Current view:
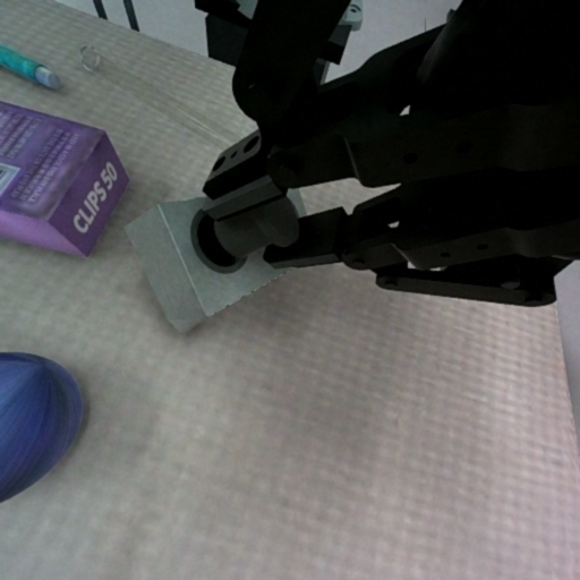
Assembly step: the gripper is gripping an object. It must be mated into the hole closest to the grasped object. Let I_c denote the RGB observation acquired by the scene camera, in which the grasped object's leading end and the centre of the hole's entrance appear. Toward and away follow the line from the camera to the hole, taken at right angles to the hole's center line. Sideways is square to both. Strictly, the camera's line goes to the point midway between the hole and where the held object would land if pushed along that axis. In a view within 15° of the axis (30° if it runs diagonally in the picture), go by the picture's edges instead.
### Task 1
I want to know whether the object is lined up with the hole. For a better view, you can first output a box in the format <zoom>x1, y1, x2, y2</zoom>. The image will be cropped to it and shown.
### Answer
<zoom>190, 160, 340, 310</zoom>
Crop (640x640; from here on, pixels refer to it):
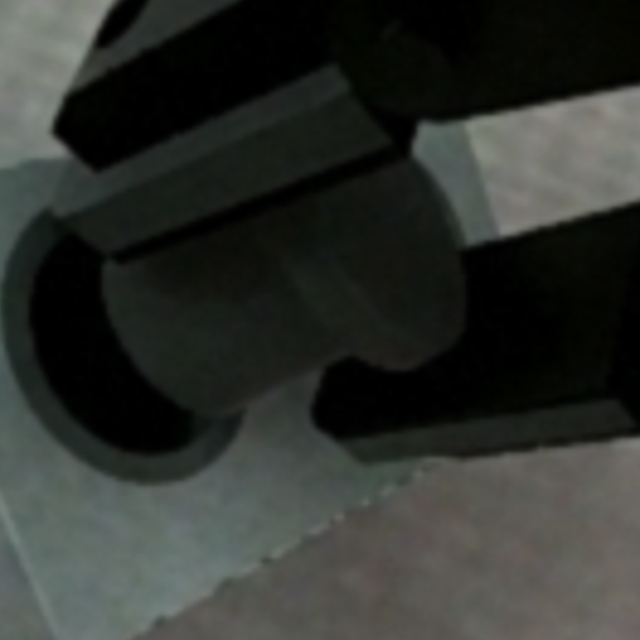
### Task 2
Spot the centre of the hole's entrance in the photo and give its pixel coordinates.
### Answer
(138, 338)
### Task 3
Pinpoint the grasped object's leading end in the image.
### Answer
(174, 328)
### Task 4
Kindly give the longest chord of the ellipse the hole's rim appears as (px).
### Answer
245 px
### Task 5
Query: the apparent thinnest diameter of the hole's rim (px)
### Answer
188 px
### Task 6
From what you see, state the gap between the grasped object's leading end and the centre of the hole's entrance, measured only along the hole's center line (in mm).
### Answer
6.3 mm
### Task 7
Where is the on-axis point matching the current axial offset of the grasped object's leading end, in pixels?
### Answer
(173, 326)
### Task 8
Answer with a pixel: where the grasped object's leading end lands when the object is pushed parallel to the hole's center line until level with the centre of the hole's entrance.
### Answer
(139, 341)
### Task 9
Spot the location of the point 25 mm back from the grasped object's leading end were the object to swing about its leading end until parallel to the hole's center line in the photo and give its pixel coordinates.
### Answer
(342, 268)
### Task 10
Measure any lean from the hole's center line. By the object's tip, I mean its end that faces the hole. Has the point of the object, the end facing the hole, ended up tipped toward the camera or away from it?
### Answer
Toward the camera
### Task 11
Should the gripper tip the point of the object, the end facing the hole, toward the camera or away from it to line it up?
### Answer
Away from it
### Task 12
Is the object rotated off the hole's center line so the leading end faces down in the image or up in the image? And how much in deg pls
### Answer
down, 9°
